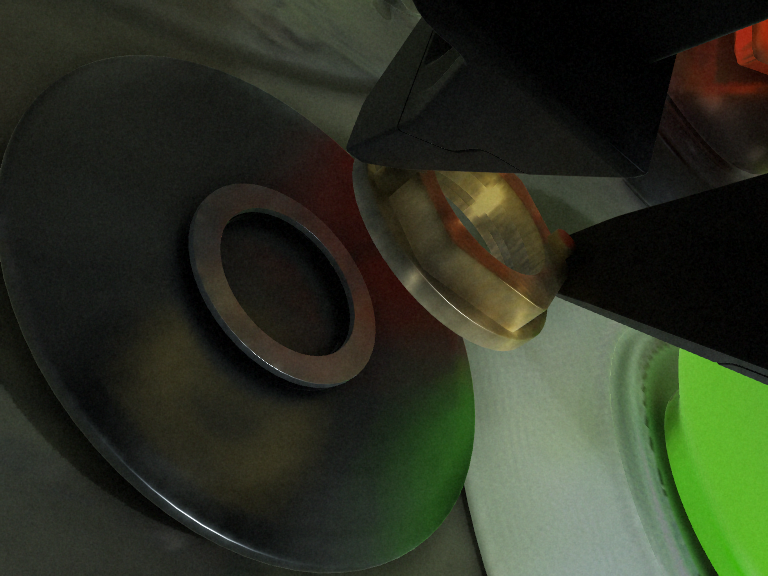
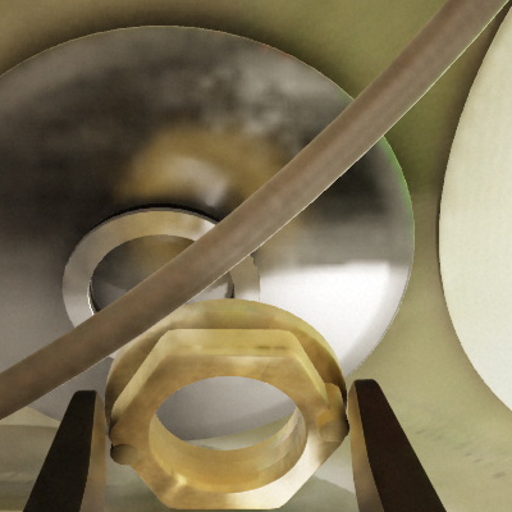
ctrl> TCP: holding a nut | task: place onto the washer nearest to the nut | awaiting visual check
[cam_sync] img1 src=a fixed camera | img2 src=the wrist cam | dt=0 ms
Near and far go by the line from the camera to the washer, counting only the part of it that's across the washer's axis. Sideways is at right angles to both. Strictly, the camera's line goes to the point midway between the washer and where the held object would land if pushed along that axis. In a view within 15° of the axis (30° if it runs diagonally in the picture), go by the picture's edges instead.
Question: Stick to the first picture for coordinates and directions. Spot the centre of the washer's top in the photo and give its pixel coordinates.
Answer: (291, 279)
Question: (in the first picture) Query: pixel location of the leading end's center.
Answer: (446, 242)
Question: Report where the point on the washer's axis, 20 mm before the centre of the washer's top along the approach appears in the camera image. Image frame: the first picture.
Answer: (360, 225)
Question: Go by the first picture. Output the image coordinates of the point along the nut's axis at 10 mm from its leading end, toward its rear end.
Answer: (487, 210)
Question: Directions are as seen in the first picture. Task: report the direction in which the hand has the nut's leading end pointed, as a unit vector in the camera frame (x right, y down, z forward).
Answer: [-0.67, 0.54, 0.51]
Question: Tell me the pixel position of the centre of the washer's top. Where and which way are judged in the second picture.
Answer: (162, 296)
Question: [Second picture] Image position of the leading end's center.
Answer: (225, 396)
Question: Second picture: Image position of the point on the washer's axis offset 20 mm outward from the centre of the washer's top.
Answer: (159, 356)
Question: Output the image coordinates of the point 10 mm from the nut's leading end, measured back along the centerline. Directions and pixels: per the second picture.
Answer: (227, 433)
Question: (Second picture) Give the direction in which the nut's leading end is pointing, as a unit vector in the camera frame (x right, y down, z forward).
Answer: [-0.02, -0.48, 0.88]
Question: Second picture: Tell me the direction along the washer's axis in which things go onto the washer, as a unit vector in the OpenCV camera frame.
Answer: [-0.03, -0.53, 0.85]
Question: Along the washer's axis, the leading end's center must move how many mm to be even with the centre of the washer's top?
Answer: 29.4 mm
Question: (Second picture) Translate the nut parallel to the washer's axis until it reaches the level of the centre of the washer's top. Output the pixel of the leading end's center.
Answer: (218, 301)
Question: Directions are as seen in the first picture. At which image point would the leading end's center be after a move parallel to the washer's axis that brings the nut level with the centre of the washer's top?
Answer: (340, 318)
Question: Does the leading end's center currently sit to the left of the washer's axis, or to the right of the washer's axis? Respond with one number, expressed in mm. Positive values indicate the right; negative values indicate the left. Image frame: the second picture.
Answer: 12.9
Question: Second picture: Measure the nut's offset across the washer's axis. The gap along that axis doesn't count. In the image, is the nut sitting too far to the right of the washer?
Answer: Yes
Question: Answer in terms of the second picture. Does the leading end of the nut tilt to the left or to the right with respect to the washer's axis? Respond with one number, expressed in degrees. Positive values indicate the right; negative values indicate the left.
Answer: 1
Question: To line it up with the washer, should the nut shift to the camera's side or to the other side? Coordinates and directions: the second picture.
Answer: the camera's side
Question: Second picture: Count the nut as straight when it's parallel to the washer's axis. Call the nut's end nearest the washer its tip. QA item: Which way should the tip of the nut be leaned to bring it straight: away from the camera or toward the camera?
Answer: The tip should be leaned 3° toward the camera.
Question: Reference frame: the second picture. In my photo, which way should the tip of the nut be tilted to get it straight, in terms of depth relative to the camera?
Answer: Toward the camera
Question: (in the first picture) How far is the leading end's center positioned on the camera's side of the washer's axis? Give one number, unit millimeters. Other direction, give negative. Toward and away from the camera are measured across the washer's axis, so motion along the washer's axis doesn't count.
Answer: -5.1
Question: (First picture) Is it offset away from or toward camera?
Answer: Away
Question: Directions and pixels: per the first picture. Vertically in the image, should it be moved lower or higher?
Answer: Higher
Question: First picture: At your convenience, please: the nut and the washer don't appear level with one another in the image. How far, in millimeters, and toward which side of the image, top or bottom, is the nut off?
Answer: Toward the bottom, 11.9 mm
